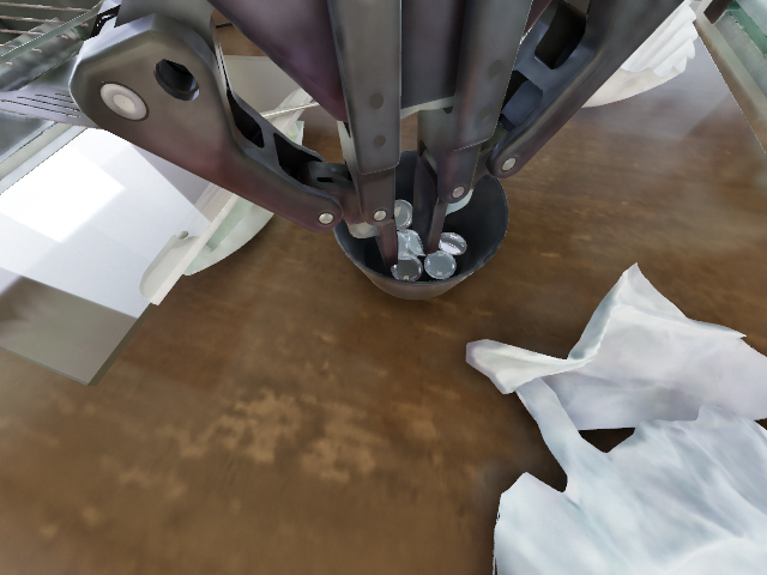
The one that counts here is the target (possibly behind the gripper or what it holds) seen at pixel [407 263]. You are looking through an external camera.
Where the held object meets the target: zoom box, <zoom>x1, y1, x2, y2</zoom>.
<zoom>360, 190, 480, 310</zoom>
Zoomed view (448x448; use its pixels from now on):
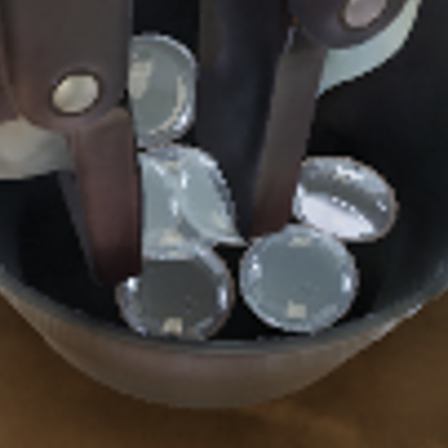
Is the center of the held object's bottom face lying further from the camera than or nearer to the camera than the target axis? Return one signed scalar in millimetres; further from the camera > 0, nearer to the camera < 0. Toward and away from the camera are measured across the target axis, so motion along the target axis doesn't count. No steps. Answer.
+2.2
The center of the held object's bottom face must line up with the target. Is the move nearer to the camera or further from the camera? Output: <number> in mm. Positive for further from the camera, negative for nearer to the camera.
-2.2
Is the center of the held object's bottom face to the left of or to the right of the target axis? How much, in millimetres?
left, 1.1 mm
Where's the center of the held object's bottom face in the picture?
(172, 217)
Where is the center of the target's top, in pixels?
(176, 273)
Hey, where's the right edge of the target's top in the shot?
(212, 275)
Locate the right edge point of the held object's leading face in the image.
(233, 218)
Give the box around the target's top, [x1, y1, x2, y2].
[140, 243, 212, 305]
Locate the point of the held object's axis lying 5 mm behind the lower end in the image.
(171, 195)
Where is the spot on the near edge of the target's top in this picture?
(174, 305)
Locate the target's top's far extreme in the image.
(178, 242)
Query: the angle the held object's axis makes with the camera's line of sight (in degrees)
39°
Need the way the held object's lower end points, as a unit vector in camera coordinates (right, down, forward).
[0.10, 0.50, 0.86]
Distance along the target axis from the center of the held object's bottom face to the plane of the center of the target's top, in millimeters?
12.1 mm
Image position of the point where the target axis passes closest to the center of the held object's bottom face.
(179, 230)
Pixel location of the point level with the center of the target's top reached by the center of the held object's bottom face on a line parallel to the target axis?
(170, 261)
